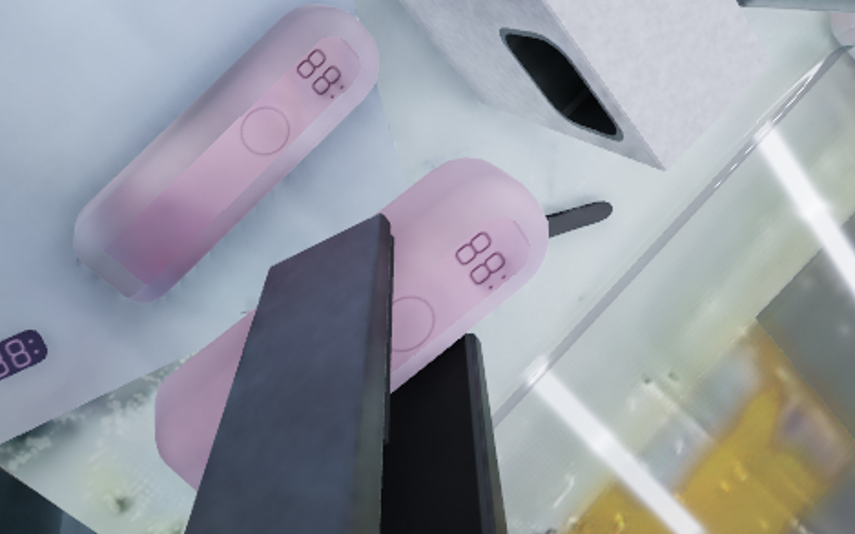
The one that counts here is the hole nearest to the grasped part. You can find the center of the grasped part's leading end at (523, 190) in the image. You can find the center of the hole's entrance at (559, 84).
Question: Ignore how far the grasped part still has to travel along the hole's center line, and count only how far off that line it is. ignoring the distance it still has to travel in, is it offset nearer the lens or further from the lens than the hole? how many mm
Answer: further from the lens, 2.2 mm
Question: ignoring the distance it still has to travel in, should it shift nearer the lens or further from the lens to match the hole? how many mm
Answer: nearer the lens, 2.2 mm
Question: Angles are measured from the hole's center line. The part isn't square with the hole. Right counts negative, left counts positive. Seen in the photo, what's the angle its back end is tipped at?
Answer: 7°
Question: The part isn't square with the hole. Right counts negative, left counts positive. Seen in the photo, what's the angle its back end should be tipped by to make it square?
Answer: -7°
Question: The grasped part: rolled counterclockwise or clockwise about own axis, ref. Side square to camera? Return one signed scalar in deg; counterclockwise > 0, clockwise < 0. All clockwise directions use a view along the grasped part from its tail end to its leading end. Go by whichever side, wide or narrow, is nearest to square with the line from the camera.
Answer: -34
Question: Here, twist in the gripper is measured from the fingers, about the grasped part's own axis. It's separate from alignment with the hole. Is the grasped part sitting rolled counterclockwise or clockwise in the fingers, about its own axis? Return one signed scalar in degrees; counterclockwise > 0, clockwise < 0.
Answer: 0
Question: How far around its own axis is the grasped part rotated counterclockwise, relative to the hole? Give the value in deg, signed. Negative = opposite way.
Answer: -1
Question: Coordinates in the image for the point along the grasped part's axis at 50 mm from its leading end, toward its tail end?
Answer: (351, 326)
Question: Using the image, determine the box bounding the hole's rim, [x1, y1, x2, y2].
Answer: [505, 33, 616, 135]
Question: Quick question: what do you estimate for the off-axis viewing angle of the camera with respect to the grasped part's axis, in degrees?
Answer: 79°
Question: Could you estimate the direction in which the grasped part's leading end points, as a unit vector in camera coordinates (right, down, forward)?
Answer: [0.79, -0.61, 0.07]
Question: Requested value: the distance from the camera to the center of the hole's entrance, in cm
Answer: 17.8 cm
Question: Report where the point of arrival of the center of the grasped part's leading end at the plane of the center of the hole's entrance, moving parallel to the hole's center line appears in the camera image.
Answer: (593, 119)
